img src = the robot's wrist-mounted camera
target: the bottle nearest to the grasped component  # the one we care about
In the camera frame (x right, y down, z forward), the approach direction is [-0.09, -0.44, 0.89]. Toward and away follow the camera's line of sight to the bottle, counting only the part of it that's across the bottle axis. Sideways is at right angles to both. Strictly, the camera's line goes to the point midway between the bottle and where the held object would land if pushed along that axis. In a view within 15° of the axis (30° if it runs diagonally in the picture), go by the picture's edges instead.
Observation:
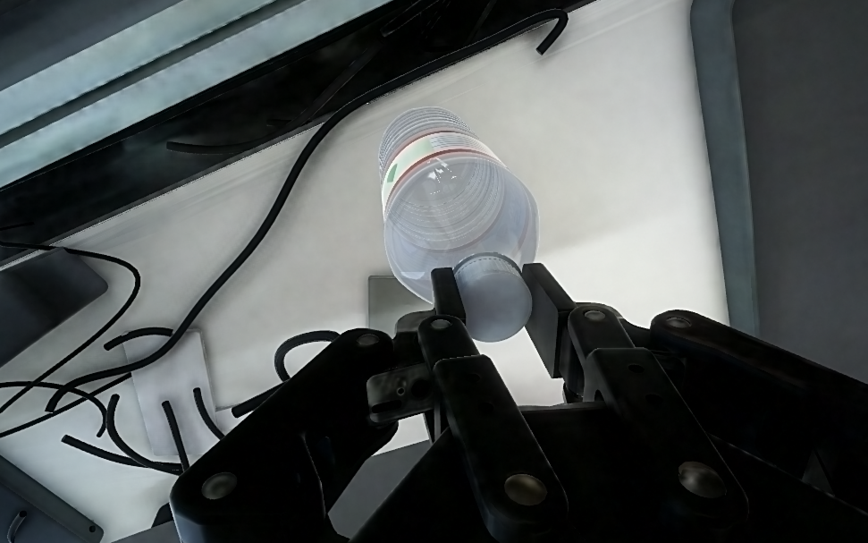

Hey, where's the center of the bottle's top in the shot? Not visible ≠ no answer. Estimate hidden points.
(478, 273)

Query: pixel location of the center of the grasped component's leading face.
(484, 288)

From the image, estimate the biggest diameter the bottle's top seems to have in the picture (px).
66 px

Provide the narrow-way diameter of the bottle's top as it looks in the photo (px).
57 px

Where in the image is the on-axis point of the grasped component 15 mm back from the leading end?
(492, 306)

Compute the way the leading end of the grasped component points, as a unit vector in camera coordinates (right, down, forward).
[-0.04, -0.36, 0.93]

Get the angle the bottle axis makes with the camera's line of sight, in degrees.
30 degrees

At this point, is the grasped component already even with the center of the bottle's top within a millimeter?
no

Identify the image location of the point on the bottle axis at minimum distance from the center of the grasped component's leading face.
(483, 284)

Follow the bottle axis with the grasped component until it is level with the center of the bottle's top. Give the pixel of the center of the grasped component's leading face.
(479, 276)

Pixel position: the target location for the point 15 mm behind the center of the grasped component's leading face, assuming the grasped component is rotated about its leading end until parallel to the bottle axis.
(494, 310)

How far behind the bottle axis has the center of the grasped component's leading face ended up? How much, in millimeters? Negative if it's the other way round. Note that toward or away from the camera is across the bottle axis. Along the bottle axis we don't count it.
1.7

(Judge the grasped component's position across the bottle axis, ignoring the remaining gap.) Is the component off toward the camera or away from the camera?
away from the camera

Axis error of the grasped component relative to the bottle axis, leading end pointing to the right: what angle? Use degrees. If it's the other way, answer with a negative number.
0

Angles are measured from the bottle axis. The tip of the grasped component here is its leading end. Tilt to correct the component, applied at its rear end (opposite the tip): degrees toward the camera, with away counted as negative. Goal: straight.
-6°

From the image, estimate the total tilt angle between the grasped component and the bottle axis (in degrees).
6 degrees
